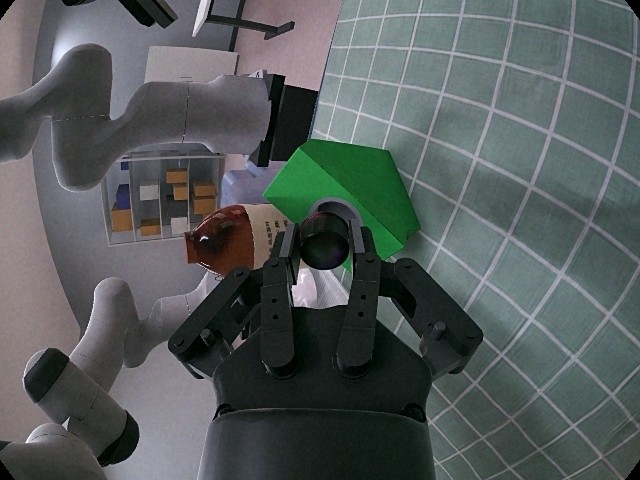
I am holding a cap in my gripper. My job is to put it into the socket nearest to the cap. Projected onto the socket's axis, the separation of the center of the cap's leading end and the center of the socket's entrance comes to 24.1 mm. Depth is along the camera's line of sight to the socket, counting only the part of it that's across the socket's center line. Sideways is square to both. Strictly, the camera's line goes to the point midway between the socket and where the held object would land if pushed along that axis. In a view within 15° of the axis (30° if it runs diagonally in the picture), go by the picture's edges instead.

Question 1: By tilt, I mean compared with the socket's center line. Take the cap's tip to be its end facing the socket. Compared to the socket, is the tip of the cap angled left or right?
Left.

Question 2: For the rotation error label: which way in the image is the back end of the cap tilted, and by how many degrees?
Right, 17°

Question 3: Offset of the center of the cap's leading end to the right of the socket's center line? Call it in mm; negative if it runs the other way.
-3.2

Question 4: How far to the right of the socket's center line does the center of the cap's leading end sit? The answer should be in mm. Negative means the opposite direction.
-3.2

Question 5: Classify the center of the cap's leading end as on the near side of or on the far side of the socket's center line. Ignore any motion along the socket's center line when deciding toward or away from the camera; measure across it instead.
near side

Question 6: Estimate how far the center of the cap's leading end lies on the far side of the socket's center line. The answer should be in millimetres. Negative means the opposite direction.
-5.6

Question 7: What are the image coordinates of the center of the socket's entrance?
(334, 222)

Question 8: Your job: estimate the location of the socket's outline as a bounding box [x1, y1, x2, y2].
[312, 201, 358, 242]

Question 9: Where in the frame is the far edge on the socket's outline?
(325, 238)

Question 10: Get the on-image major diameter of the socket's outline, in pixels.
48

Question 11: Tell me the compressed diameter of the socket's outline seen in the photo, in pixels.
39

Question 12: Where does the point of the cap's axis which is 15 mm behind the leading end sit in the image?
(324, 246)

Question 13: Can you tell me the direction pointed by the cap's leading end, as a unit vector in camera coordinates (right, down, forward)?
[0.01, -0.59, 0.80]

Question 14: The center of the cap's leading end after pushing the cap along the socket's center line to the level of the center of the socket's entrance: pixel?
(334, 215)
